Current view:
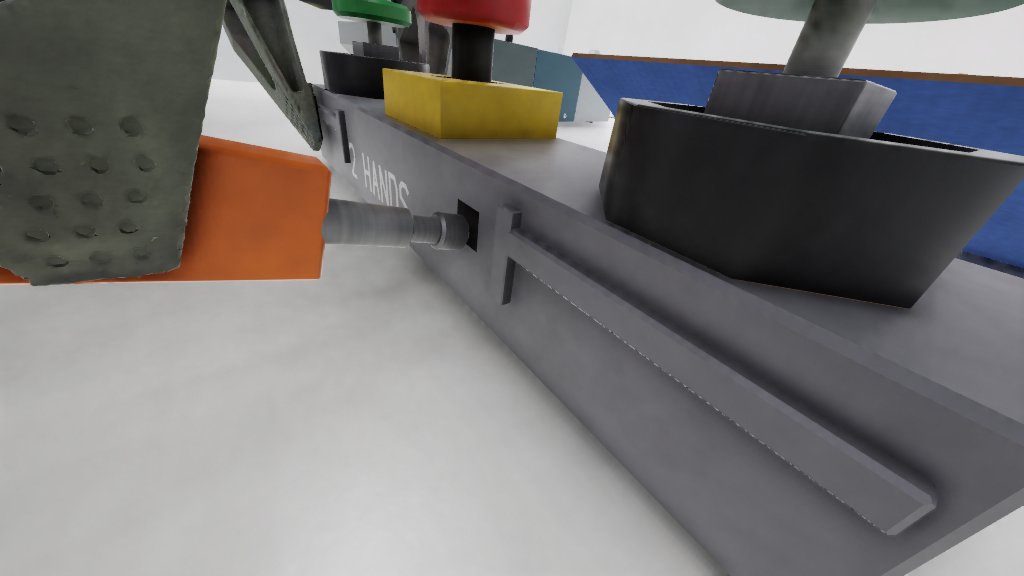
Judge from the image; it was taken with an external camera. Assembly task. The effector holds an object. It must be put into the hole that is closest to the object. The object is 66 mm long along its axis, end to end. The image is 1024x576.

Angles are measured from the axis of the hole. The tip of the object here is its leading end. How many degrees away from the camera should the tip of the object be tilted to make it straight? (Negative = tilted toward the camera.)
-7.0°
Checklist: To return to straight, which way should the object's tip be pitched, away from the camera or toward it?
The tip should be pitched 7.0° toward the camera.
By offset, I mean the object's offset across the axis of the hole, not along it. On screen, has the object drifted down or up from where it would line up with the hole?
Down
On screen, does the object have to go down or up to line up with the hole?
Up
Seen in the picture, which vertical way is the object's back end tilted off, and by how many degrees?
Up, 12.3°
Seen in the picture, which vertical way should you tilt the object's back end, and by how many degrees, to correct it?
Down, 12.3°
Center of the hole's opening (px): (467, 225)
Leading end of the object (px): (460, 232)
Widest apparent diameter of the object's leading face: 35 px
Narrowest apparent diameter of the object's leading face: 19 px
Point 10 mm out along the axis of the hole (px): (425, 232)
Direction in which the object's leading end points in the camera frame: [0.75, -0.03, 0.66]
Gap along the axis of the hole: 0.14 cm
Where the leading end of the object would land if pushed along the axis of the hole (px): (466, 231)
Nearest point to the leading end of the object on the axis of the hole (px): (461, 226)
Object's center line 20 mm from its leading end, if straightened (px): (370, 248)
